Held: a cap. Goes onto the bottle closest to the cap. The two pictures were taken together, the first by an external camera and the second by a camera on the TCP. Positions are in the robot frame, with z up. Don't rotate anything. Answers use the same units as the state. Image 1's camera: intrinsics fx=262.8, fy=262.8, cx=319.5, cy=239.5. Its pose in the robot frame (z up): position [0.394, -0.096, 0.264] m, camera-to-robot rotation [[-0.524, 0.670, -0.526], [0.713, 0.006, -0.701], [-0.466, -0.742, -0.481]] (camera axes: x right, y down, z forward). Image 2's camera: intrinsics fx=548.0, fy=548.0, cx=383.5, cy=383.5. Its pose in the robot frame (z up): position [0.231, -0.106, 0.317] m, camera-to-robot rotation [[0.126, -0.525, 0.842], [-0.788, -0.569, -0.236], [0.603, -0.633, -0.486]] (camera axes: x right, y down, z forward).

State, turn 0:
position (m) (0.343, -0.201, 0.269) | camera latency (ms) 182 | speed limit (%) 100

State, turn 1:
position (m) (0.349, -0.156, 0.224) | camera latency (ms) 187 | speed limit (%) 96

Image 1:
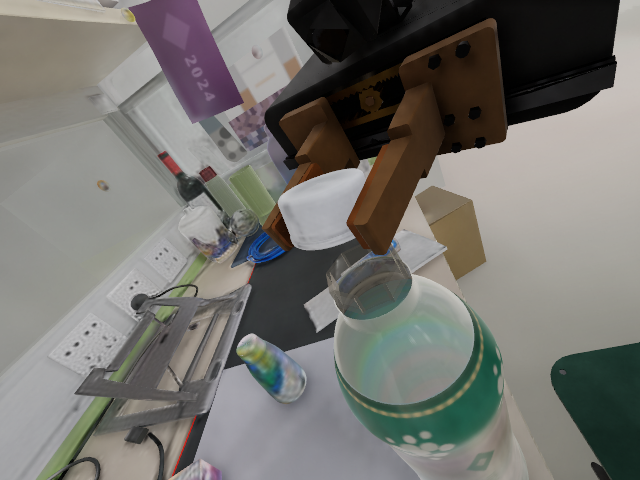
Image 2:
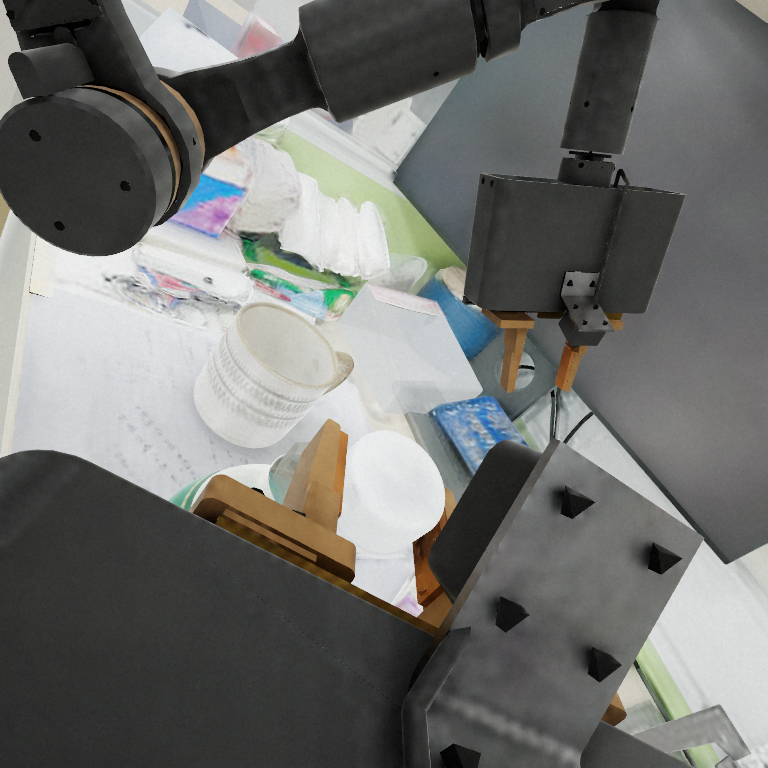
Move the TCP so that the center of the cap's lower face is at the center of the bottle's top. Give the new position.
(0.358, -0.144, 0.215)
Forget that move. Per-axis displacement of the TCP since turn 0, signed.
(0.006, 0.045, -0.045)
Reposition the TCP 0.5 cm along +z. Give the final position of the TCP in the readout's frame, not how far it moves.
(0.349, -0.156, 0.229)
